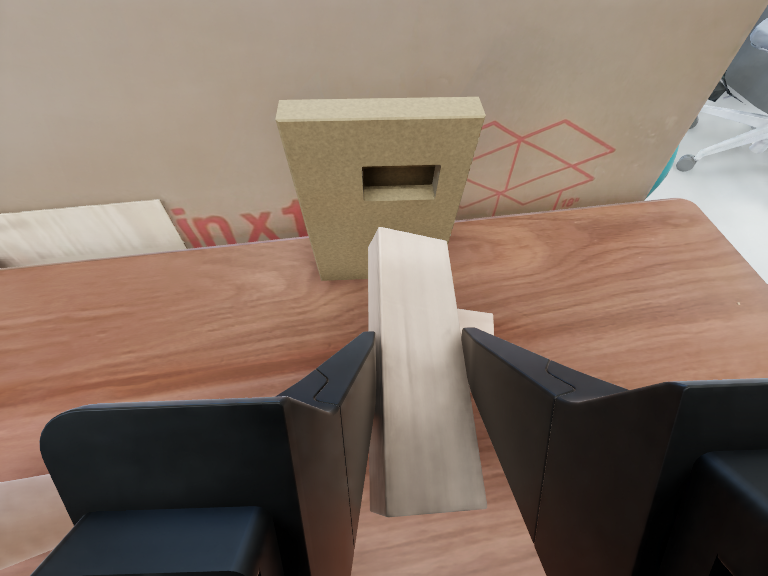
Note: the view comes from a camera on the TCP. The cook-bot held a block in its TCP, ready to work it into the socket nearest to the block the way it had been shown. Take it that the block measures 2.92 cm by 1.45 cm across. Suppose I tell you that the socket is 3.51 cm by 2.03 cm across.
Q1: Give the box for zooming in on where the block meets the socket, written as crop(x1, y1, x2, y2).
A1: crop(170, 100, 620, 550)
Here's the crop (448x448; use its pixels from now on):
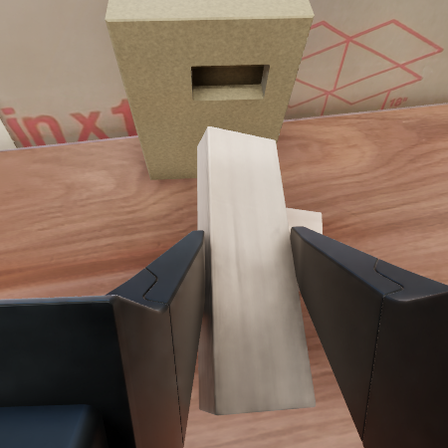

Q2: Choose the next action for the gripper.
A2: Roll the block 18.7 degrees counterclockwise, as seen from its tail end. Then push it straight in.

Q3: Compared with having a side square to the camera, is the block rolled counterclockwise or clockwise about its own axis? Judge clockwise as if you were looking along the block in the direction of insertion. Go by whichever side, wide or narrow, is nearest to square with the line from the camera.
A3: clockwise
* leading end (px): (235, 143)
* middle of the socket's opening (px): (229, 83)
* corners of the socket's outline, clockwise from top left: (190, 66), (270, 64), (263, 98), (192, 101)
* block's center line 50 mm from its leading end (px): (245, 264)
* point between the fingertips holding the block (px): (242, 244)
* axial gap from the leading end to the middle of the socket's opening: 35.1 mm
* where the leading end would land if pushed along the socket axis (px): (228, 83)
